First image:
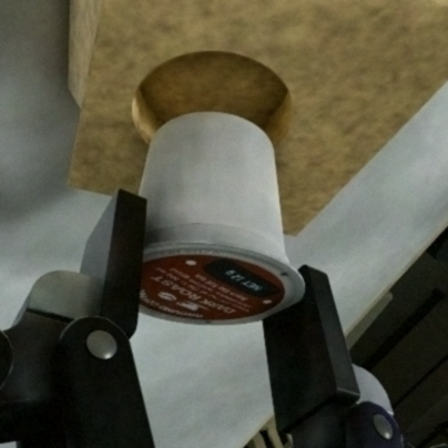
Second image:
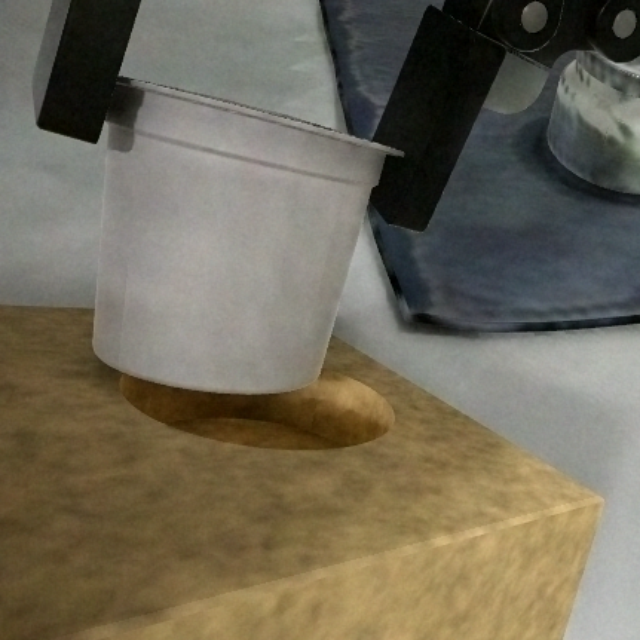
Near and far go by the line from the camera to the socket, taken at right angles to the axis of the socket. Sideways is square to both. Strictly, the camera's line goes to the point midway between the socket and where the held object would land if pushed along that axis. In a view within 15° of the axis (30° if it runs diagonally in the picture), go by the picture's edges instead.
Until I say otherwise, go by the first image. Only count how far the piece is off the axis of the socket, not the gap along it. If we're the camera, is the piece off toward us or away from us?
away from us
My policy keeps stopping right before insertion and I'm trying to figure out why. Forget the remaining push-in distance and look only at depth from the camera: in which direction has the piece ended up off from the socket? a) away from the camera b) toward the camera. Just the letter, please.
a
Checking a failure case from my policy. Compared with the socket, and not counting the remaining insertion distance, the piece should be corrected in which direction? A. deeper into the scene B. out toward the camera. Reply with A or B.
B
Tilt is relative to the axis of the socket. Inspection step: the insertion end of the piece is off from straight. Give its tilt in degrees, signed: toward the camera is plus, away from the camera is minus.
2°
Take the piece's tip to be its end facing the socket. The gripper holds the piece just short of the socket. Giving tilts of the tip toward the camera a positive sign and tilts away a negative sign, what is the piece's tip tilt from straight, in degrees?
+2°
